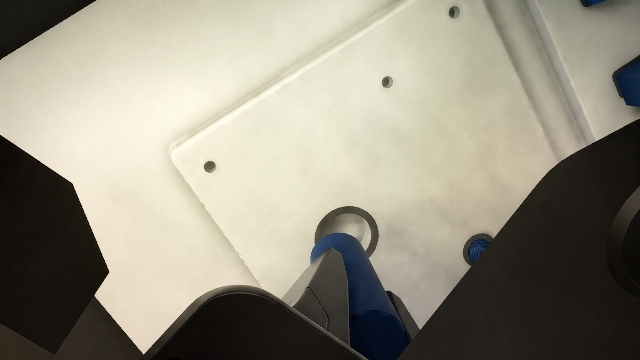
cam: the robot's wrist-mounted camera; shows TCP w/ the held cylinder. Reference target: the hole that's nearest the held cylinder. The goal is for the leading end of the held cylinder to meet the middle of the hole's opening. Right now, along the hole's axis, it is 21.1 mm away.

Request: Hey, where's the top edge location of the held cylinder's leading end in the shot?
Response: [337, 232]
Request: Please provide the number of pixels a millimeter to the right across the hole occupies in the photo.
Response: 2.9
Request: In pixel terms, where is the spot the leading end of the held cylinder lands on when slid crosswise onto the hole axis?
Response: [363, 261]
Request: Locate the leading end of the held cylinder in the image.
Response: [337, 258]
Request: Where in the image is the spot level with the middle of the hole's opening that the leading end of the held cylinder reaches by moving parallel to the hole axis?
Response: [323, 234]
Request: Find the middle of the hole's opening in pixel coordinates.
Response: [346, 237]
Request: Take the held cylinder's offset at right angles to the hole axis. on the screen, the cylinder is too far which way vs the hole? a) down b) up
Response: b
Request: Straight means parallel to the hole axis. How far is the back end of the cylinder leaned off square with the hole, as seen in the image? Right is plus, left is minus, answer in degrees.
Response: -4°
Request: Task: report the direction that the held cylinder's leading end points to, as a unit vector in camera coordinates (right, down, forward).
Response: [-0.11, -0.25, 0.96]
